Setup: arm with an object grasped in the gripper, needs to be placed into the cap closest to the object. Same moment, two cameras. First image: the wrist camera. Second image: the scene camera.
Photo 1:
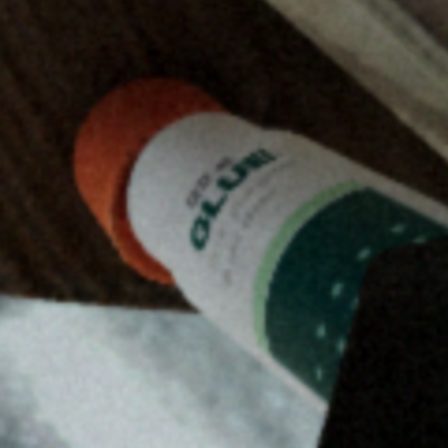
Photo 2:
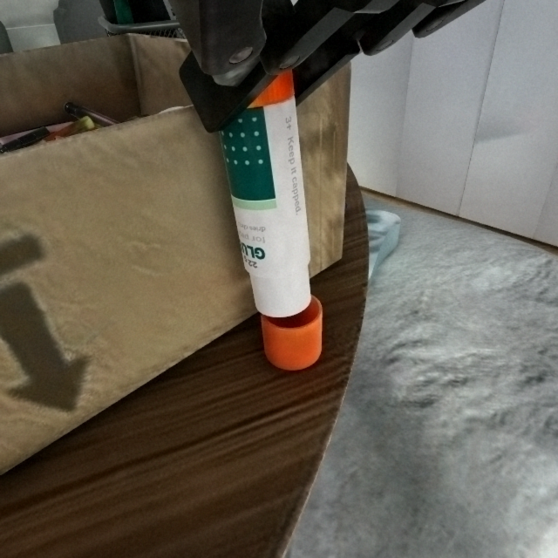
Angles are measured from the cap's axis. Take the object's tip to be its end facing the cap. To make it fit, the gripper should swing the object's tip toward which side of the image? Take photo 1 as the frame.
Right
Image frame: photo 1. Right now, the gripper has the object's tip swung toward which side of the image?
Left
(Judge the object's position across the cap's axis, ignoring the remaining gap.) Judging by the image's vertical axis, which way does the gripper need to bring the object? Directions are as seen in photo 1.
Down
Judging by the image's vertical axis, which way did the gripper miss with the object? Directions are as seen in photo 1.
Up
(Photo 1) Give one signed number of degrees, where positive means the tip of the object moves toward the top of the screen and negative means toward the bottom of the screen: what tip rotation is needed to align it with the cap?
4
